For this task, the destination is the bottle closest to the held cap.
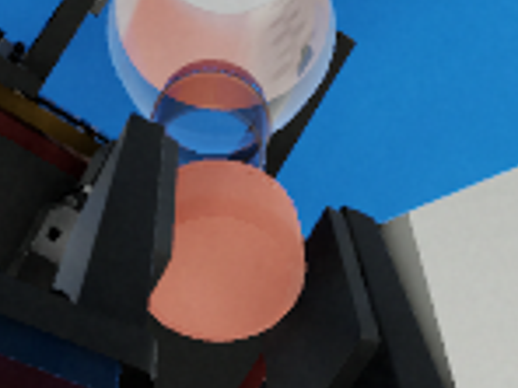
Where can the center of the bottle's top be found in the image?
[208, 155]
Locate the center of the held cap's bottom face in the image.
[217, 227]
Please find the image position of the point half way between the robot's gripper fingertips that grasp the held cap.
[220, 231]
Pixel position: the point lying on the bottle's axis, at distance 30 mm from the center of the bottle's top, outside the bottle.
[200, 237]
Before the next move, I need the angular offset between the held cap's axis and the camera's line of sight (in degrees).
34.2
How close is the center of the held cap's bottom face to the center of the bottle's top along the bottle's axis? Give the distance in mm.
33.1 mm
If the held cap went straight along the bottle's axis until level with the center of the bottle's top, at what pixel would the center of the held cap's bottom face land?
[223, 137]
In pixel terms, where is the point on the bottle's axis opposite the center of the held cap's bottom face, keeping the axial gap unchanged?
[199, 247]
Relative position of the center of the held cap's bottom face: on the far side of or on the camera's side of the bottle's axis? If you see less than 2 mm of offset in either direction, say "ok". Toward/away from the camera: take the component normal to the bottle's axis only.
camera's side
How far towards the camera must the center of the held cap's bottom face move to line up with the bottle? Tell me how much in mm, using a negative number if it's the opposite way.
-4.9
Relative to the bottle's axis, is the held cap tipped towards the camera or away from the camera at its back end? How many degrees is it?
1.9° towards
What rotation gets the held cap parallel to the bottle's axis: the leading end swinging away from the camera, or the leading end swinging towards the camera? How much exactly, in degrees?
1.9° towards
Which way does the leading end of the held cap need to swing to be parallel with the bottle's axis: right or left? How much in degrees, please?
1.5° right
